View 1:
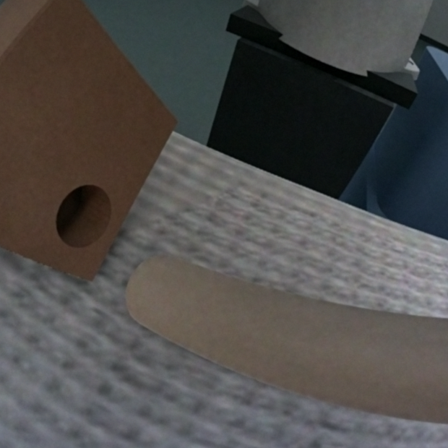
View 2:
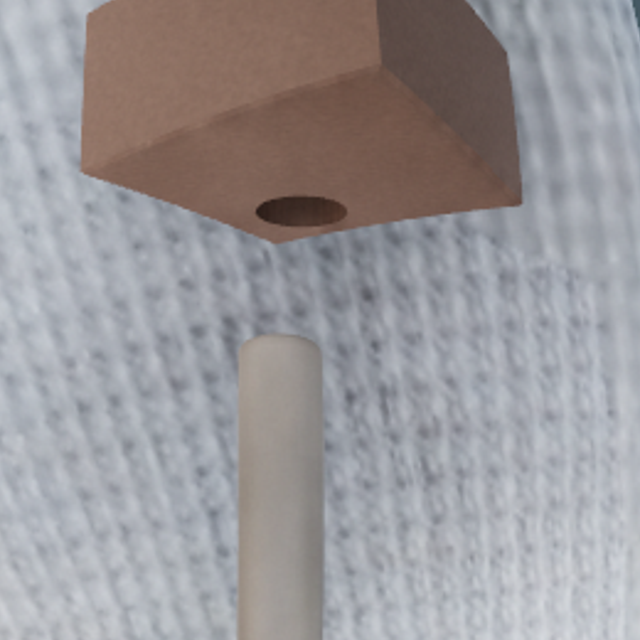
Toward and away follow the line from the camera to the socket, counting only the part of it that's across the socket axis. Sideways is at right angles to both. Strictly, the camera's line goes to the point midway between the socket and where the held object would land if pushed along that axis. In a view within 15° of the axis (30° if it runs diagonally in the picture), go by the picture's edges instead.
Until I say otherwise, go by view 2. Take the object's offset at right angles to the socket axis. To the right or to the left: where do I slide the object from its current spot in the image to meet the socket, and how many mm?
To the right, 4.4 mm

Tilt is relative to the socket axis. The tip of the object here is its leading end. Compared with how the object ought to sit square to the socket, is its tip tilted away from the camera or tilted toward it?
Away from the camera

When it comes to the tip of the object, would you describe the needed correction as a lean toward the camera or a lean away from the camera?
Toward

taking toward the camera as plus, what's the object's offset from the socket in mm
-3.7 mm

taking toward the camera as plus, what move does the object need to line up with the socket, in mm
+3.7 mm

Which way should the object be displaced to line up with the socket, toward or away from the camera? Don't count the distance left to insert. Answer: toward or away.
toward
